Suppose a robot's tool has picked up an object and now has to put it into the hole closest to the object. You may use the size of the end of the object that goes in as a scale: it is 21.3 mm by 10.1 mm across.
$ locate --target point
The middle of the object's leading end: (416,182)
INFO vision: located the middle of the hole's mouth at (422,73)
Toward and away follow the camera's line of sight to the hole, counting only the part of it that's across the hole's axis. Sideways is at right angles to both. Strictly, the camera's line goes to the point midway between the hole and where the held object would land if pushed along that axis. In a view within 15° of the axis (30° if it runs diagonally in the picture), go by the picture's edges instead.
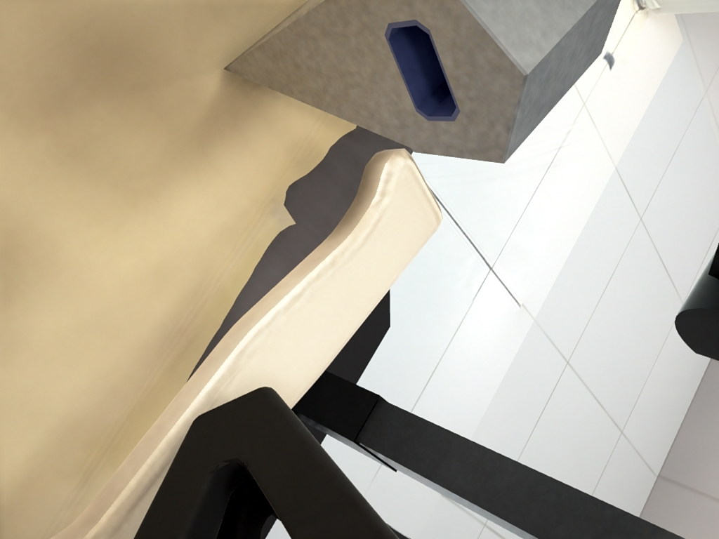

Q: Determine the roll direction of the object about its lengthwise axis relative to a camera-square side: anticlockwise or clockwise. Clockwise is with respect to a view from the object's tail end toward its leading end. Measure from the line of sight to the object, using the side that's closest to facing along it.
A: clockwise
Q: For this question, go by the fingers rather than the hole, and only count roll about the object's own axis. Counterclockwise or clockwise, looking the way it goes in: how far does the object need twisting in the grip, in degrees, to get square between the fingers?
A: clockwise, 7 degrees
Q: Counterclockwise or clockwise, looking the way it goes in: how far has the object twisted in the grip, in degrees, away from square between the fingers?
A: counterclockwise, 7 degrees
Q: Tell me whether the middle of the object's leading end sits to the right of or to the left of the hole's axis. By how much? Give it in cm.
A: 1.6 cm right
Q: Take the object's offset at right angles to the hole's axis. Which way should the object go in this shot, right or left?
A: It should go left.
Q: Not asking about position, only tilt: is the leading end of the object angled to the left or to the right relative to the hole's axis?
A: left
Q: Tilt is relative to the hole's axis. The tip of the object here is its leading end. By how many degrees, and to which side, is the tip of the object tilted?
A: 2° to the left
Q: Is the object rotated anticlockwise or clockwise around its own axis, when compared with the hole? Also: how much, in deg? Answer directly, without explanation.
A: 5° anticlockwise
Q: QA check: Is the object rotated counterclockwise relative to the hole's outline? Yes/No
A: Yes
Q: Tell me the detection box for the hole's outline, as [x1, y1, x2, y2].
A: [388, 25, 456, 116]
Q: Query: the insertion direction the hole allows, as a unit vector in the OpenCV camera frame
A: [0.62, -0.67, 0.40]
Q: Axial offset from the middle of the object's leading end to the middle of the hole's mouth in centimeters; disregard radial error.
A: 2.4 cm
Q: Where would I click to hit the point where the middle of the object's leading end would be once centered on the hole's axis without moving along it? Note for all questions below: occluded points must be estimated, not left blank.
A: (356,136)
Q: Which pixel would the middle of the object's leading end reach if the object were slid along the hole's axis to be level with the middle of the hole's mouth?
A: (479,114)
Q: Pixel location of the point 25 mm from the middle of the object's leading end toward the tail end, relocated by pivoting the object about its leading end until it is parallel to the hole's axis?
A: (341,261)
